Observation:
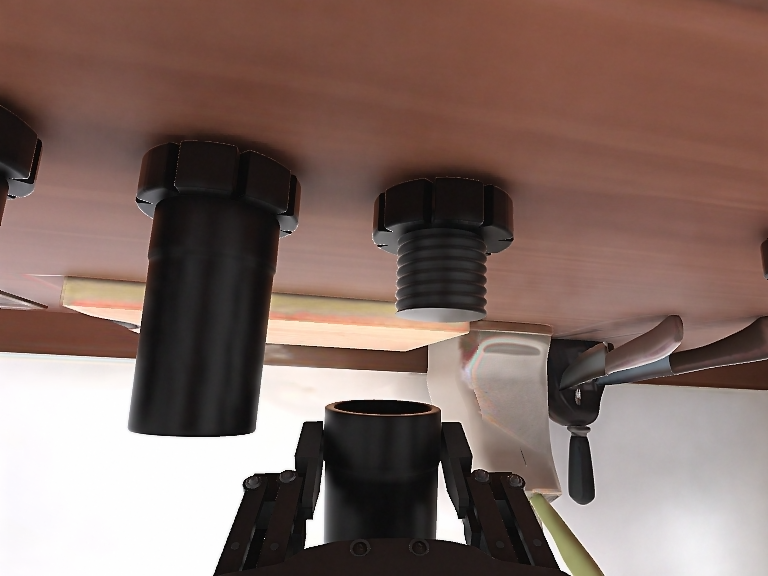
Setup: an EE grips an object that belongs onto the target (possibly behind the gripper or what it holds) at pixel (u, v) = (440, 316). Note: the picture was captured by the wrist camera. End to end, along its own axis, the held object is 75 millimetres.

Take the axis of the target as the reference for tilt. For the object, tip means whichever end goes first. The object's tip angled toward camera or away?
toward

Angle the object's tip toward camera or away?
away

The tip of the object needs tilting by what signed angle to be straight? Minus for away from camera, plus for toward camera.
-6°

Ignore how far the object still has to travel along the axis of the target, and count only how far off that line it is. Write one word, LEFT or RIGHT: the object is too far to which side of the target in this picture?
LEFT

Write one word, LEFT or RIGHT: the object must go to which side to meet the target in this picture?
RIGHT

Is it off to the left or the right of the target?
left
